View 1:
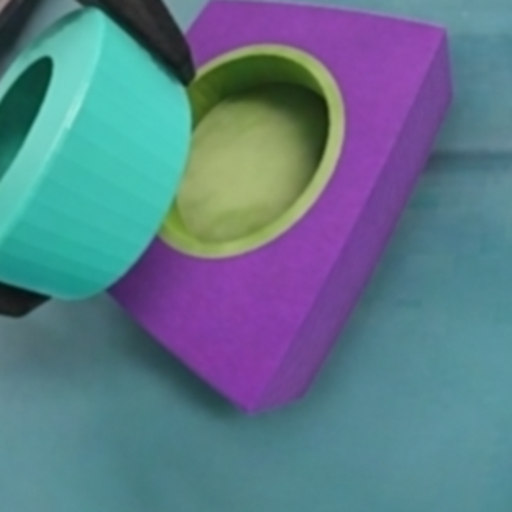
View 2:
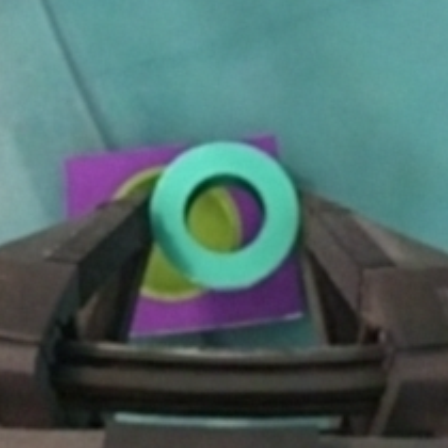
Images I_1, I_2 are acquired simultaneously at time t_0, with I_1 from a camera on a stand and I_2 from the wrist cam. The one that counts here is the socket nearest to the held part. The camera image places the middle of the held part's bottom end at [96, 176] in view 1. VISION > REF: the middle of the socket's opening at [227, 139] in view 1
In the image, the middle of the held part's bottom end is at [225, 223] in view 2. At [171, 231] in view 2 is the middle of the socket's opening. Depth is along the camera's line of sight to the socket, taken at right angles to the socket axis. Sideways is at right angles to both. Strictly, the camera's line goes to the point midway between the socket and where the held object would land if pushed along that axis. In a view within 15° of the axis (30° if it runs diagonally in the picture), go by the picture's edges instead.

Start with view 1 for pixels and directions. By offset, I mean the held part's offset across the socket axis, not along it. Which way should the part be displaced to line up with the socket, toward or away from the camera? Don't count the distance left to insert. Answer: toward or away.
toward

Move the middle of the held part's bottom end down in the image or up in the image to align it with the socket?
Up

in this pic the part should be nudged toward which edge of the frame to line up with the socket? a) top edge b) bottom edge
a

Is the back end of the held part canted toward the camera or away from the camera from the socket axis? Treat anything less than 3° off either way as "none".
Away

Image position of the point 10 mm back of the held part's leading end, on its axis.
[51, 150]

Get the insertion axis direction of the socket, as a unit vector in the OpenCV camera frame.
[0.40, 0.32, 0.86]

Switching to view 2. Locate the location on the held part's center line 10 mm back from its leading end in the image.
[225, 218]

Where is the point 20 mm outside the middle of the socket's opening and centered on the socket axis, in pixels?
[165, 218]

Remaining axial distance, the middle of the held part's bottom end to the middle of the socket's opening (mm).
21.0 mm

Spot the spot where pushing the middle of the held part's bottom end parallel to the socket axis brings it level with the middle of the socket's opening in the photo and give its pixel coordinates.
[225, 235]

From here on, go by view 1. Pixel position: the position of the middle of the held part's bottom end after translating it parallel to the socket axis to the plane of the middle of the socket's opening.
[170, 213]

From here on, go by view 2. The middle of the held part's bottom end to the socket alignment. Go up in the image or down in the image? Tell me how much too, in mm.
Up, 1.4 mm

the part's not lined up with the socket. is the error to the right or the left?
to the right

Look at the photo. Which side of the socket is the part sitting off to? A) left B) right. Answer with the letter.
B
